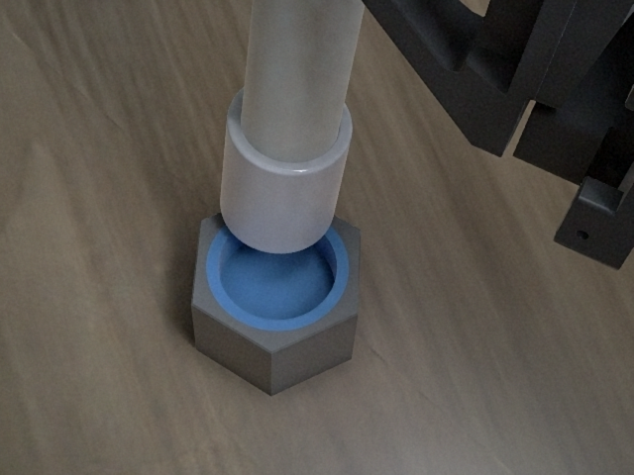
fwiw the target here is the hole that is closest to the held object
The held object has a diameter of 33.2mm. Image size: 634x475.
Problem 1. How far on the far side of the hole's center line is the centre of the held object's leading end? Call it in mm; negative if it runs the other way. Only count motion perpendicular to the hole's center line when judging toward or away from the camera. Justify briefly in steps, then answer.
Bottom at (277, 206), hole at (277, 265)
Gap along the axis ≈ 3.5 mm
Pushed straight in, it lands at (276, 212)
Its miss has a component of 53.2 px away from the camera
Scale that way ≈ 3.03 px/mm
Offset = 53.2 / 3.03 = 17.6 mm
Answer: 17.6
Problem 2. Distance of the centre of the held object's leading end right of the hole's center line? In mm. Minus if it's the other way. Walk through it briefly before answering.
Bottom at (277, 206), hole at (277, 265)
Gap along the axis ≈ 3.5 mm
Pushed straight in, it lands at (276, 212)
Its miss has a component of 1.7 px left
Scale that way ≈ 3.44 px/mm
Offset = 1.7 / 3.44 = 0.5 mm
Answer: -0.5
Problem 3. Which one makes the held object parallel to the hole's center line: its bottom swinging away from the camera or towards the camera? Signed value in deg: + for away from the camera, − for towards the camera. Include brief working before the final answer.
Bottom at (277, 206)
50 mm back along its center line: (293, 103)
If it were straight, that would be at (278, 110)
The difference has a component of 7.7 px away from the camera
At about 3.22 px/mm, that's 7.7 / 3.22 = 2.4 mm
Its tail end leans asin(2.4 / 50) = 3° that way, so its bottom points towards the camera
Answer: 3
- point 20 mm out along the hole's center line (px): (278, 232)
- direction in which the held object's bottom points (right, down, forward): [-0.11, 0.51, 0.85]
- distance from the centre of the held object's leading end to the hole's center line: 17.6 mm
